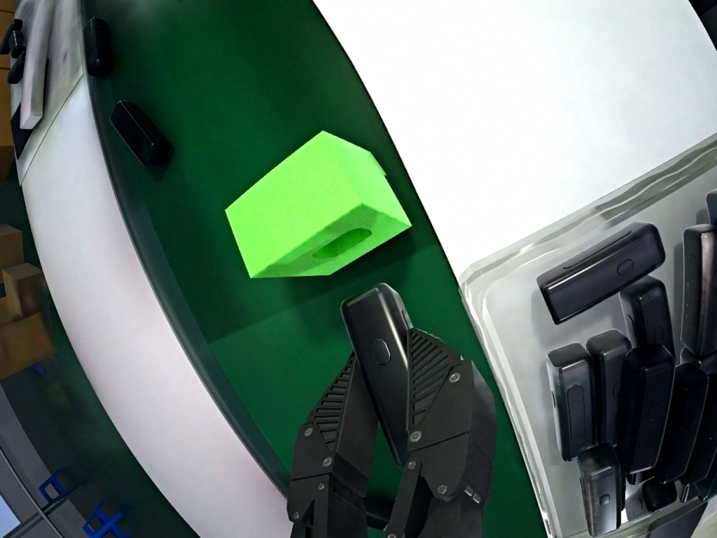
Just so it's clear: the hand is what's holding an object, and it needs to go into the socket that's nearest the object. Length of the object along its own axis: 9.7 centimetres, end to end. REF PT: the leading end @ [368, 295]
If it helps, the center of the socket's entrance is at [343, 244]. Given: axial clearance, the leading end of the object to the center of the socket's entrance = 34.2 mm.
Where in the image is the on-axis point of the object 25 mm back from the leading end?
[383, 334]
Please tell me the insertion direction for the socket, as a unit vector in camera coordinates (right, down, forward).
[-0.44, -0.88, 0.18]
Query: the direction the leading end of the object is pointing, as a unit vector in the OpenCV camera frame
[-0.32, -0.85, 0.42]
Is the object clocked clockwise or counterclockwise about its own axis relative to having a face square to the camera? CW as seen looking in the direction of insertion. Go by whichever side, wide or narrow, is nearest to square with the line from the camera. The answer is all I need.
counterclockwise
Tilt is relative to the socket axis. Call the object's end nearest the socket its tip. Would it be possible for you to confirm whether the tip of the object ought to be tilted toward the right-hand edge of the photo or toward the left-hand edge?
It ought to be tilted toward the left-hand edge.
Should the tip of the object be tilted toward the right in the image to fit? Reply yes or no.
no
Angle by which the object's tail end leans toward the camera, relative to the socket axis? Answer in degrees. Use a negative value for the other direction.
14
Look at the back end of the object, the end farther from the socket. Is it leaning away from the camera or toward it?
Toward it
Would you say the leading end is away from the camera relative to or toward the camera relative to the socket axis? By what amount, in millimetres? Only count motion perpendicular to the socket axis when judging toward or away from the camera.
Can't tell exactly from this view: somewhere between 2 mm toward and 8 mm away. A closer look or another angle would help.
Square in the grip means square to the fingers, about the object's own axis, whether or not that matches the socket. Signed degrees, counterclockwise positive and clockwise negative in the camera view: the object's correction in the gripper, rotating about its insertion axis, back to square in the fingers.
7°
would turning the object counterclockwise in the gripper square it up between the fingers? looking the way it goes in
yes
